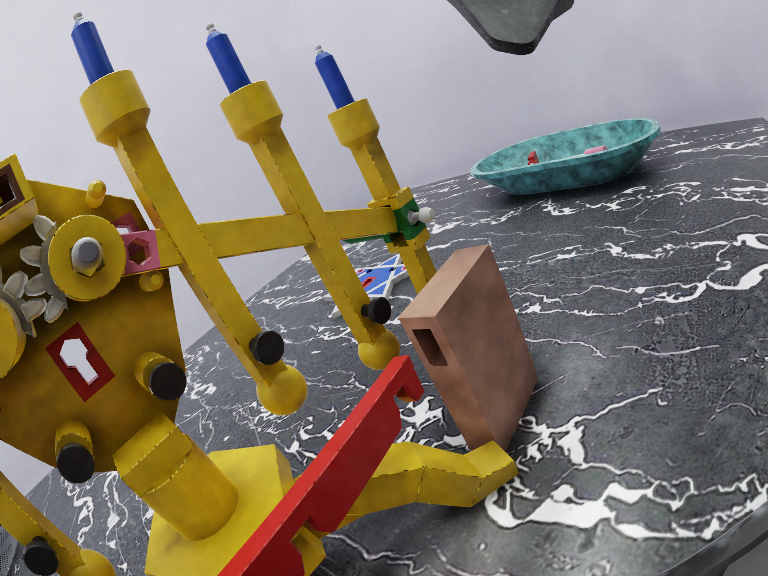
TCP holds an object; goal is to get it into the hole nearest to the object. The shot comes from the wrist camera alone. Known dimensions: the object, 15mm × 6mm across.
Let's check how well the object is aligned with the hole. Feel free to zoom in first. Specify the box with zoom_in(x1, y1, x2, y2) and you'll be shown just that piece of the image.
zoom_in(300, 270, 530, 500)
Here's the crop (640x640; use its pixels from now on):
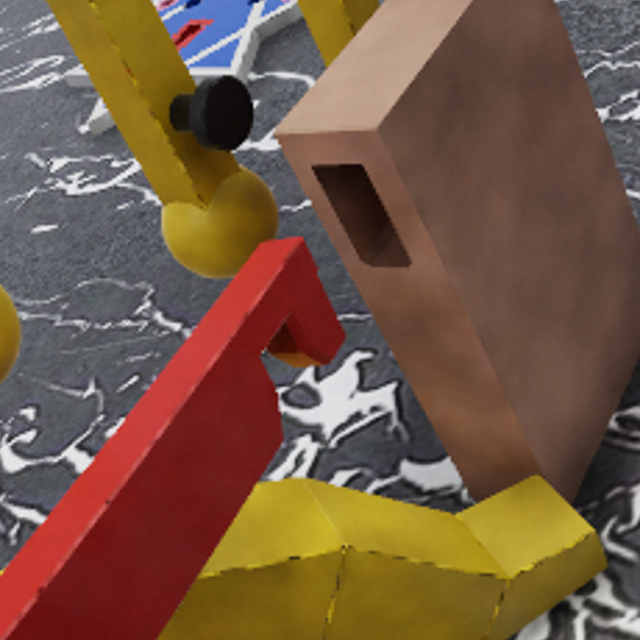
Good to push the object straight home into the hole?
Not yet. Tilt the object's back end 2° to the left and 13° further from the camera, pivoting on its leading end. Move the object 3.6 mm further from the camera. Then slide it straight in.
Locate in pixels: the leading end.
(306, 290)
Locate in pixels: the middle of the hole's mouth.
(363, 217)
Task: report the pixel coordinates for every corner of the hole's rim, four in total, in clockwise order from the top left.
(310, 165), (362, 163), (415, 268), (364, 266)
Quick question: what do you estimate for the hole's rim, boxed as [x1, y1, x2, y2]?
[310, 163, 415, 268]
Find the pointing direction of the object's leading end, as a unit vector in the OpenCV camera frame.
[0.44, -0.43, 0.79]
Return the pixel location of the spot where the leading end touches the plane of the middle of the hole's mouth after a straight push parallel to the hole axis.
(371, 202)
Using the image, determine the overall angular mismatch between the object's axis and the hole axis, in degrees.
13
